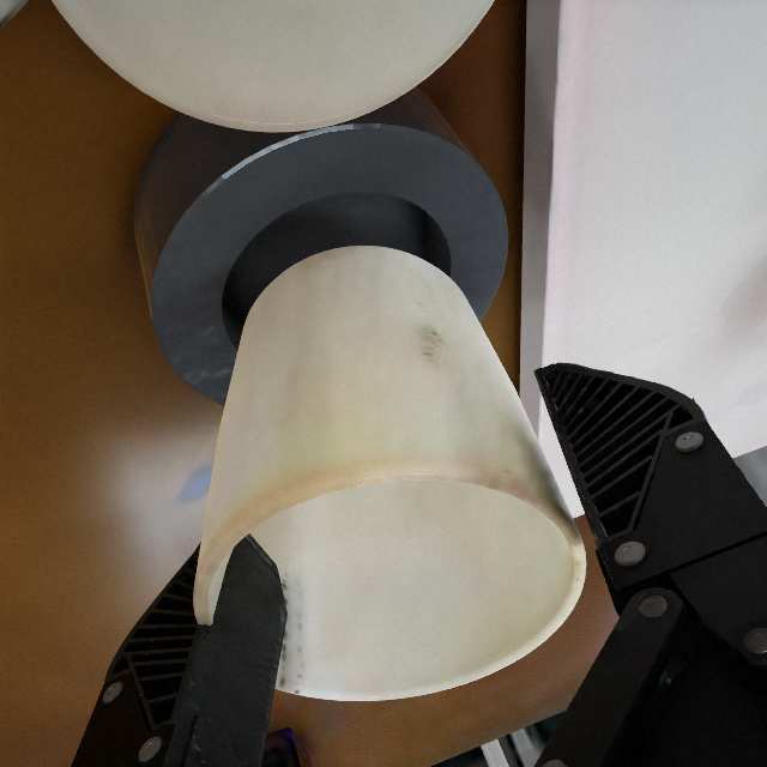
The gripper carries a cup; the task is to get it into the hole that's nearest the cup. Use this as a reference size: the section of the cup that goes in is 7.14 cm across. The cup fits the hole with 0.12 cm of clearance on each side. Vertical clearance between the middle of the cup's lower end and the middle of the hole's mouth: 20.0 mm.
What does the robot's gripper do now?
Swing the cup's rear end 10° right and 10° to the far side, pivoting on its leading end. Then push it straight in.

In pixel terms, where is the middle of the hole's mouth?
[340, 295]

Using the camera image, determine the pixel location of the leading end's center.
[358, 338]

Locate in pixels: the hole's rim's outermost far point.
[372, 366]

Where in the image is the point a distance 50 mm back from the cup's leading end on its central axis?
[375, 462]

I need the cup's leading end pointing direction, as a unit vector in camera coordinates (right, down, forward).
[-0.10, -0.65, 0.75]

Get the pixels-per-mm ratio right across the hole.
3.2

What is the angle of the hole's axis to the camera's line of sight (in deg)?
43°

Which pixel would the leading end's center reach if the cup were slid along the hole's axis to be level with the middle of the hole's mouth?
[339, 296]

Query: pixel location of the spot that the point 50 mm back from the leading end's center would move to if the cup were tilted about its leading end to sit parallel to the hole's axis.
[417, 469]
